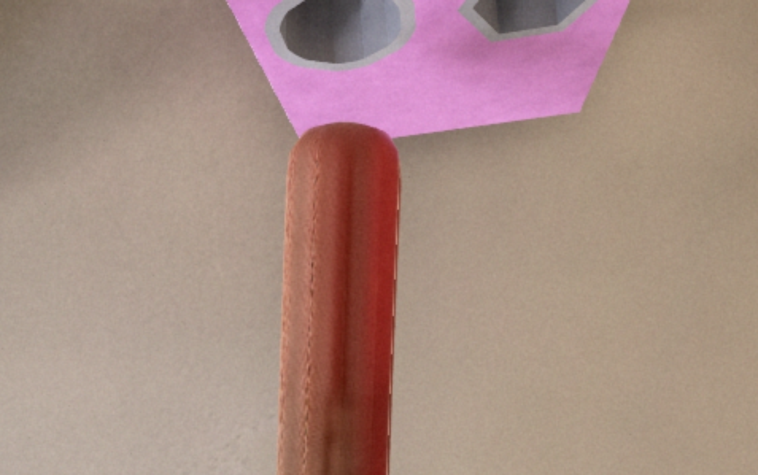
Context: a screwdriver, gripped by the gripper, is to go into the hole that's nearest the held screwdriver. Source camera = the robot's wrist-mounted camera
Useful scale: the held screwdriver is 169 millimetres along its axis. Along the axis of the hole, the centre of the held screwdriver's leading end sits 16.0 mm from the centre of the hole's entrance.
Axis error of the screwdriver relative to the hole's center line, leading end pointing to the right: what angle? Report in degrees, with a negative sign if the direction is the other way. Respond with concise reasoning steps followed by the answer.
Leading end at (346, 127)
30 mm back along its center line: (339, 319)
If it were straight, that would be at (361, 317)
The difference has a component of 22.6 px to the left
At about 6.41 px/mm, that's 22.6 / 6.41 = 3.5 mm
Its rear end leans asin(3.5 / 30) = 7° that way, so its leading end points to the right
Answer: +7

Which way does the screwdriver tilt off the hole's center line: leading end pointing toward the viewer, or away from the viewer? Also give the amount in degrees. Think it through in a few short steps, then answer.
If it were straight, the screwdriver would be seen about 65° from end-on
It's seen about 71° from end-on
Its rear end leans 71 - 65 = 6° away from the viewer, so its leading end points toward the viewer
Answer: Toward, 6°
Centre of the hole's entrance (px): (341, 29)
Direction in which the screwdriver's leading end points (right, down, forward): [0.04, -1.00, -0.04]
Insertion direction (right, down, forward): [-0.08, -1.00, 0.06]
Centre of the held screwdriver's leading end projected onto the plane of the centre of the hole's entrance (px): (339, 28)
